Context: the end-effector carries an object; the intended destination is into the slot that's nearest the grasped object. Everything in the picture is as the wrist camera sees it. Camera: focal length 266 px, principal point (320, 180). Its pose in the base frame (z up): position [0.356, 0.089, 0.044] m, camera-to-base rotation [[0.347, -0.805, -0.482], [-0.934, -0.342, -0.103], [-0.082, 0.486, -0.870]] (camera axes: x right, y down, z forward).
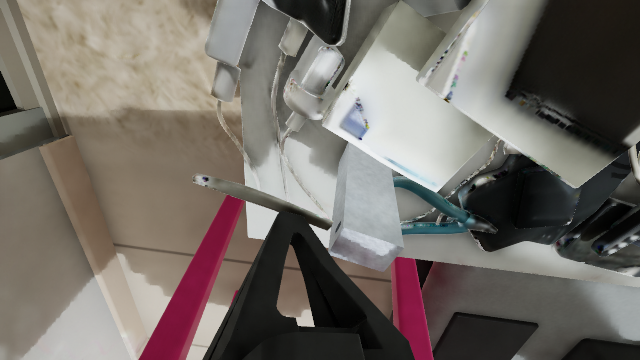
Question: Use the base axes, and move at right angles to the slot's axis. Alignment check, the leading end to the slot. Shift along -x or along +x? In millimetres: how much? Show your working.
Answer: Move toward the bottom of the picture ≈ -0.7 mm, along [-0.79, -0.01, 0.61]
Move to the far side ≈ 1.7 mm, along [-0.61, -0.01, -0.79]
x: -0.7 × -0.79 + 1.7 × -0.61 = -0.5 mm
Answer: -x, 0.5 mm
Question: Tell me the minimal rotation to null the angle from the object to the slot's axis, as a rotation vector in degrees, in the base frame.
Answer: [-3, 0, 4]
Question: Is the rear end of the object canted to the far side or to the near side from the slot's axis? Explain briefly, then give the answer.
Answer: If it were straight, the object would be seen about 79° from end-on
It's seen about 75° from end-on
Its rear end leans 79 - 75 = 4° to the near side, so its leading end points to the far side
Answer: Near side
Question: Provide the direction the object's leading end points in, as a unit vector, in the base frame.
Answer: [-0.05, -1.00, -0.05]
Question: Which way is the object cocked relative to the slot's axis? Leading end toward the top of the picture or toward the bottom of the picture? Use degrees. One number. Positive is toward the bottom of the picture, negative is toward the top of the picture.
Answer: 2
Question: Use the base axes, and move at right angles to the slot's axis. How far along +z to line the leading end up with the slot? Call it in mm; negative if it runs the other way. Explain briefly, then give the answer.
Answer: Move toward the bottom of the picture ≈ -0.7 mm, along [-0.79, -0.01, 0.61]
Move to the far side ≈ 1.7 mm, along [-0.61, -0.01, -0.79]
z: -0.7 × 0.61 + 1.7 × -0.79 = -1.8 mm
Answer: -1.8
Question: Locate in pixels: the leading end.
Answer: (331, 226)
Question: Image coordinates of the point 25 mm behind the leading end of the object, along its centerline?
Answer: (289, 211)
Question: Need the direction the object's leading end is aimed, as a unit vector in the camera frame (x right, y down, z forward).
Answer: [0.92, 0.36, 0.17]
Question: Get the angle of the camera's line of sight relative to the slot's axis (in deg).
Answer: 78 degrees
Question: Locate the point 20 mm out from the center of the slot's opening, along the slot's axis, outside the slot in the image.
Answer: (304, 215)
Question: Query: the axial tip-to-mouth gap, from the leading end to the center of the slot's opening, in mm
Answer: 3.9 mm
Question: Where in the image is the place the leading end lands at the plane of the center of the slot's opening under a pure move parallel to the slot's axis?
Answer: (338, 228)
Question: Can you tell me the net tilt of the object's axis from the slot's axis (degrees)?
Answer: 5 degrees
